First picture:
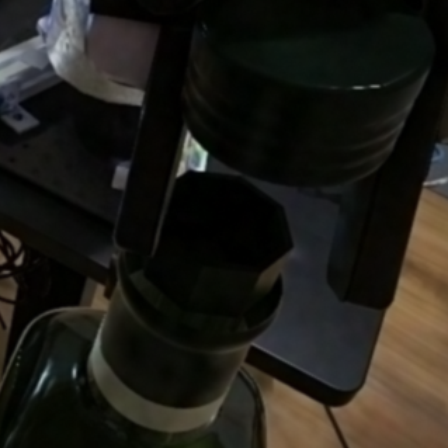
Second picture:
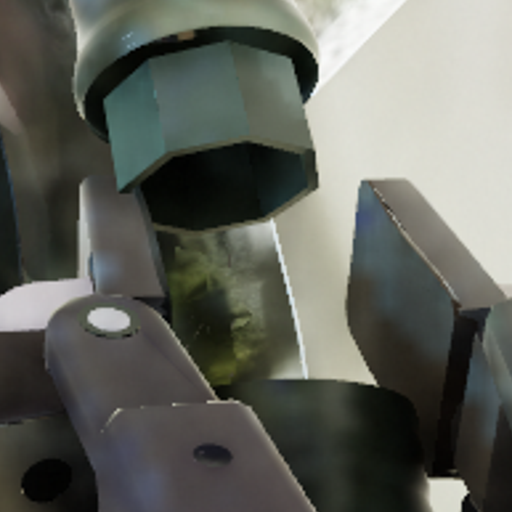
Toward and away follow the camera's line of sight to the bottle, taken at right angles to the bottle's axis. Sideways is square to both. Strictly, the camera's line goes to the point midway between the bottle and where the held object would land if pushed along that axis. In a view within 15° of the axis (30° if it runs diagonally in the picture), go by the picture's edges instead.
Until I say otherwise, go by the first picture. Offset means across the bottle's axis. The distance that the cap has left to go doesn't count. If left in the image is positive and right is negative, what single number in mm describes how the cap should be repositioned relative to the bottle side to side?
+2.2 mm
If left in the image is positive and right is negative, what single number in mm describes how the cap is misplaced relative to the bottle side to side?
-2.2 mm
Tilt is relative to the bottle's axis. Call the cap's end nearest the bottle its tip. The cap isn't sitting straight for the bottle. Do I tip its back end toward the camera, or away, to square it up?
Away
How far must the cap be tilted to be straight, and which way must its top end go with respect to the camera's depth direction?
3 degrees, top end away from the camera
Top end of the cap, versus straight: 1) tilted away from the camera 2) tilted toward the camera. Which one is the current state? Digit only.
2
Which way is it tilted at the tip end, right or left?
right
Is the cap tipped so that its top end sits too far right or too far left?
left
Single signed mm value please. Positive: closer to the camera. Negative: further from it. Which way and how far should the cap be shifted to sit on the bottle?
-3.7
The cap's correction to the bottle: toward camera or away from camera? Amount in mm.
Away from camera, 3.7 mm.
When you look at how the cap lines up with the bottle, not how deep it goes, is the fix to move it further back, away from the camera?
Yes
